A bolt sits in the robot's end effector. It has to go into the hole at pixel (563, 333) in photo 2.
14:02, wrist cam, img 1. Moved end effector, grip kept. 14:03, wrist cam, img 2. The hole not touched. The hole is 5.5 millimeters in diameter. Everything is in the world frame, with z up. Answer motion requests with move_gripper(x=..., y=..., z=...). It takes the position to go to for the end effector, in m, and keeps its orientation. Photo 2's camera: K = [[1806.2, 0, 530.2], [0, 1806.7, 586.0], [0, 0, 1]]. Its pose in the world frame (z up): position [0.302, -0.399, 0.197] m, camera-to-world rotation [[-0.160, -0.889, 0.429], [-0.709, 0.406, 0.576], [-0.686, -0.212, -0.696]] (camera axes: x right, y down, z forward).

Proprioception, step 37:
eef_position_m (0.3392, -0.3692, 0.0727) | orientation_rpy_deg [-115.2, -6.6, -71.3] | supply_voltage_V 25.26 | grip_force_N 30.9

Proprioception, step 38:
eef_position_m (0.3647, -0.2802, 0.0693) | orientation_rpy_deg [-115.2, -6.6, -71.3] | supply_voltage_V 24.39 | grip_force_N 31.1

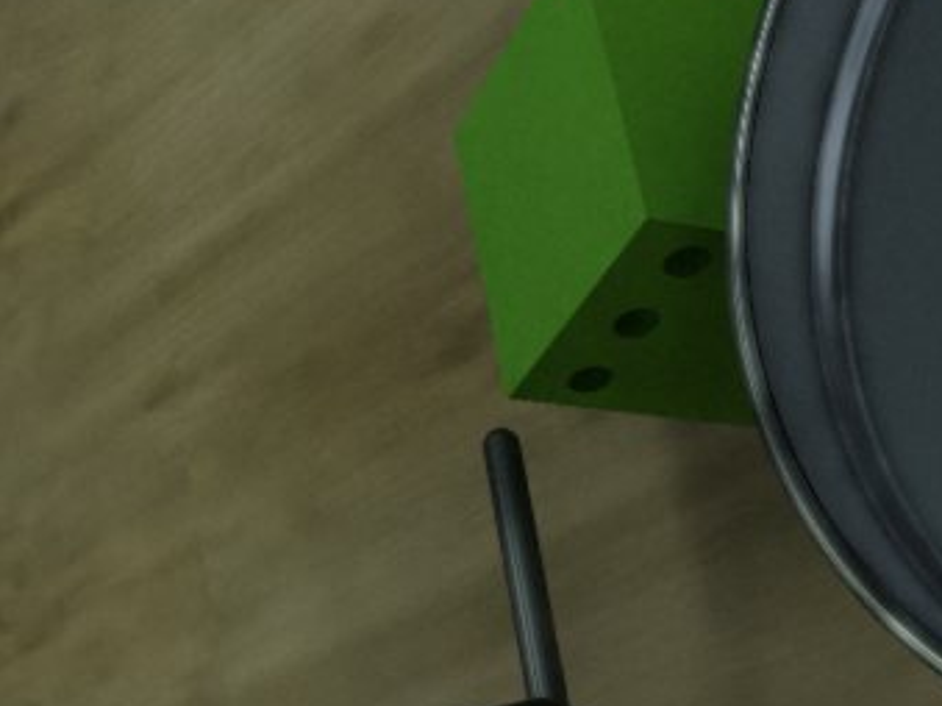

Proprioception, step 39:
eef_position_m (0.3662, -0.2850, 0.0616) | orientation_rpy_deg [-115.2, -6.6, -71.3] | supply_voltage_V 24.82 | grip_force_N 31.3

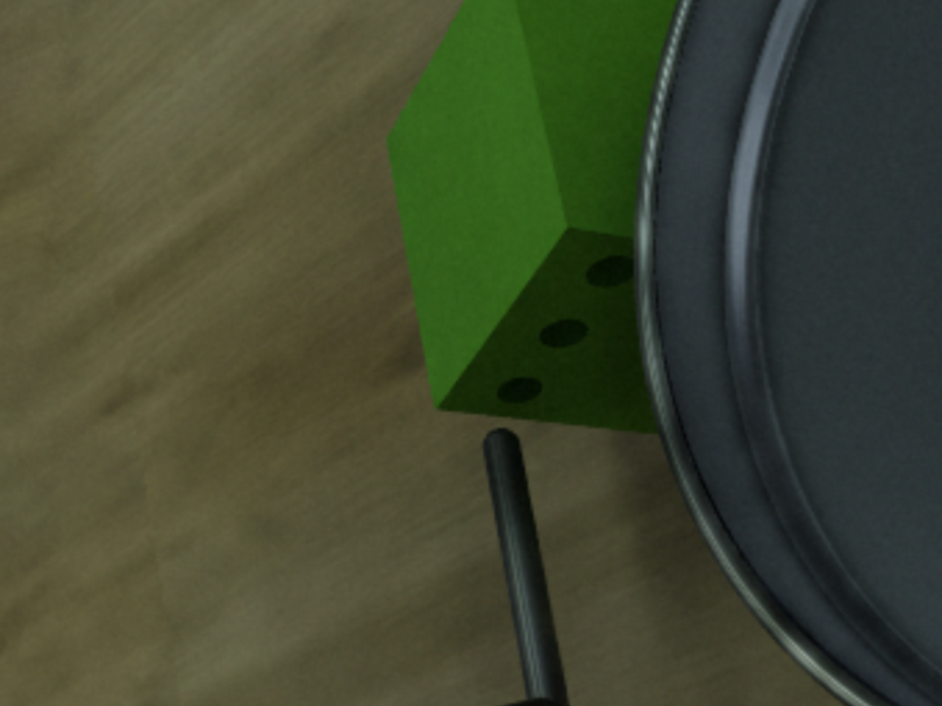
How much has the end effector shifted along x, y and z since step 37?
(0.0270, 0.0842, -0.0111)

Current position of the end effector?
(0.3662, -0.2850, 0.0616)

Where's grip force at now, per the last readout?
31.3 N

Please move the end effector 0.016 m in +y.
move_gripper(x=0.3662, y=-0.2690, z=0.0616)
